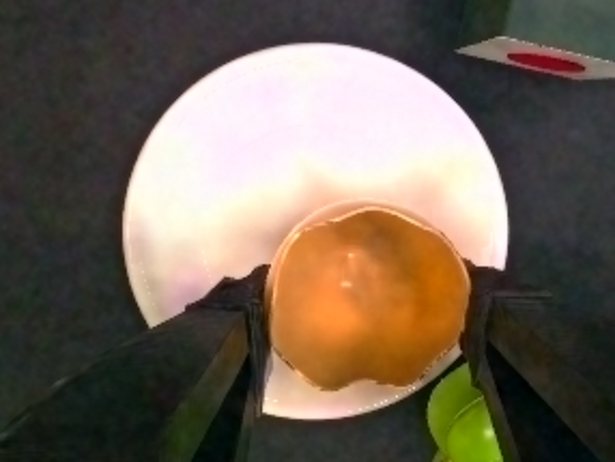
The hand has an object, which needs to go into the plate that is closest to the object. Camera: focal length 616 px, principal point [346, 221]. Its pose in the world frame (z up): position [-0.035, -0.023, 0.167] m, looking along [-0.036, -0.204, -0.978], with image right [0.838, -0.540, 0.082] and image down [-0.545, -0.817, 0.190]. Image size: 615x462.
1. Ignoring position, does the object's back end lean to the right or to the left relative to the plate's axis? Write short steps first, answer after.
Leading end at [347, 250]
30 mm back along its center line: [370, 310]
If it were straight, that would be at [360, 285]
The difference has a component of 10.9 px to the right
At about 4.87 px/mm, that's 10.9 / 4.87 = 2.2 mm
Its back end leans asin(2.2 / 30) = 4° that way, so its leading end points to the left
Answer: Right
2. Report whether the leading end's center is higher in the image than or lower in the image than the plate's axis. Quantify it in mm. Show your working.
Leading end at [347, 250], plate at [317, 242]
Gap along the axis ≈ 5.8 mm
Pushed straight in, it lands at [345, 245]
Its miss has a component of 3.4 px toward the bottom of the picture
Scale that way ≈ 3.76 px/mm
Offset = 3.4 / 3.76 = 0.9 mm
Answer: 0.9 mm lower
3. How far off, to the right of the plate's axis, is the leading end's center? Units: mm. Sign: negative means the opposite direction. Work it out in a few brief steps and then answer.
Leading end at [347, 250], plate at [317, 242]
Gap along the axis ≈ 5.8 mm
Pushed straight in, it lands at [345, 245]
Its miss has a component of 28.0 px to the right
Scale that way ≈ 3.85 px/mm
Offset = 28.0 / 3.85 = 7.3 mm
Answer: 7.3
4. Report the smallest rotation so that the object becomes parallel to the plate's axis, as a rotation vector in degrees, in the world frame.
[-11, 2, 0]
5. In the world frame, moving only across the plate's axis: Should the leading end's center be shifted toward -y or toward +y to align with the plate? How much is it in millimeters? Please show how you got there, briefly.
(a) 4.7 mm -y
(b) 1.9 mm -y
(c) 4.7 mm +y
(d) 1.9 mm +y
Move to the right ≈ -7.3 mm, along [0.84, -0.54, 0.00]
Move toward the bottom of the picture ≈ -0.9 mm, along [-0.54, -0.84, 0.00]
y: -7.3 × -0.54 + -0.9 × -0.84 = 4.7 mm
Answer: c
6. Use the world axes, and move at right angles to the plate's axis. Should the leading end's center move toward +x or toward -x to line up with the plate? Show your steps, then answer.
Move to the right ≈ -7.3 mm, along [0.84, -0.54, 0.00]
Move toward the bottom of the picture ≈ -0.9 mm, along [-0.54, -0.84, 0.00]
x: -7.3 × 0.84 + -0.9 × -0.54 = -5.6 mm
Answer: -x
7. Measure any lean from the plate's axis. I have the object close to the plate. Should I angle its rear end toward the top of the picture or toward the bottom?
Top
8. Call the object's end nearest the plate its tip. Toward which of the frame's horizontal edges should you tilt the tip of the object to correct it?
Toward the bottom edge
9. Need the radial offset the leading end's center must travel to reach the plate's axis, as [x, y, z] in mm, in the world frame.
[-5.6, 4.7, 0.0]
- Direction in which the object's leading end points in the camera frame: [-0.16, -0.37, 0.92]
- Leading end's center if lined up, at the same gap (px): [318, 247]
